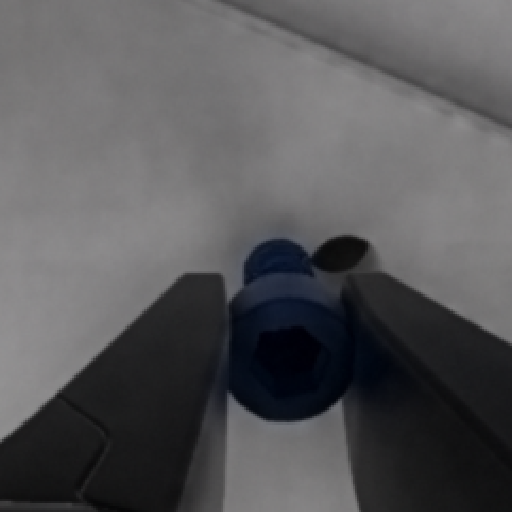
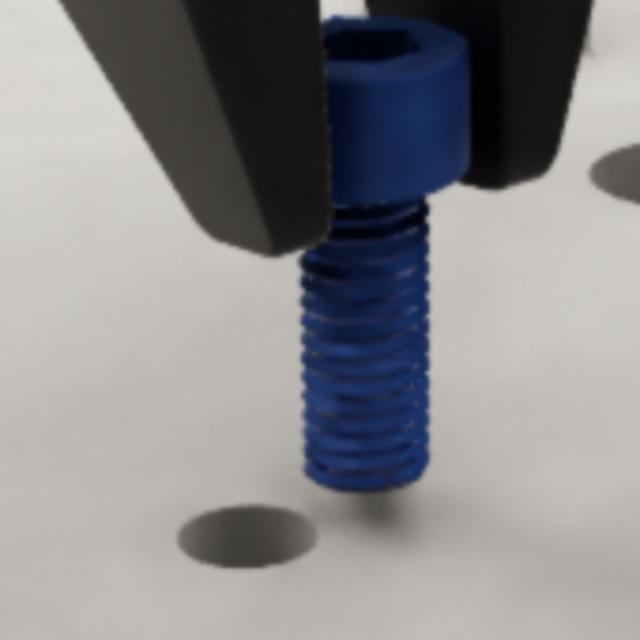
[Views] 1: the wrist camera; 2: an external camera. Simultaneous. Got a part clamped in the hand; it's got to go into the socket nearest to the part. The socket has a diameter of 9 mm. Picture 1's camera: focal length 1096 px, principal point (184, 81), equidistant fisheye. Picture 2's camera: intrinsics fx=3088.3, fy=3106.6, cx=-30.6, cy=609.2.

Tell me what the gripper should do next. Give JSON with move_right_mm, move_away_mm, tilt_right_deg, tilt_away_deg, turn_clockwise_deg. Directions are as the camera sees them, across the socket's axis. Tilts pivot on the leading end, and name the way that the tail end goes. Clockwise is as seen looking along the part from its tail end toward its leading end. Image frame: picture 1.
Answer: {"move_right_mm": 7.8, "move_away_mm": 3.0, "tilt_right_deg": 0, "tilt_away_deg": 0, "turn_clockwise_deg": 0}
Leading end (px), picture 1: (278, 271)
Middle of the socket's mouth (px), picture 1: (345, 272)
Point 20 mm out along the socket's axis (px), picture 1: (364, 331)
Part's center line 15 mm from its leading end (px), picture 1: (283, 314)
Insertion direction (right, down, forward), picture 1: [0.04, -0.13, 0.99]
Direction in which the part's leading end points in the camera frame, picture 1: [0.04, -0.13, 0.99]
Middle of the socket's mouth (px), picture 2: (248, 534)
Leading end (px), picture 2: (366, 470)
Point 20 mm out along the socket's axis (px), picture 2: (237, 241)
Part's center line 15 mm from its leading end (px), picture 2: (363, 251)
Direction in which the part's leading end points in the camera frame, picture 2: [0.07, 0.88, 0.46]
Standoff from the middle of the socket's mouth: 3 mm
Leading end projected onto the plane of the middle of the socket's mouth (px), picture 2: (367, 509)
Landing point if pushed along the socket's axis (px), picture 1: (277, 264)
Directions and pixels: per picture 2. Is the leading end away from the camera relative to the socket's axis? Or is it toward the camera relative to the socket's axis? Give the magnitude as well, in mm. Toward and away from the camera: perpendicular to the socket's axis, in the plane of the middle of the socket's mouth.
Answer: 3 mm away
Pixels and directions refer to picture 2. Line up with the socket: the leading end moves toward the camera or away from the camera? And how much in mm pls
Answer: 3 mm toward
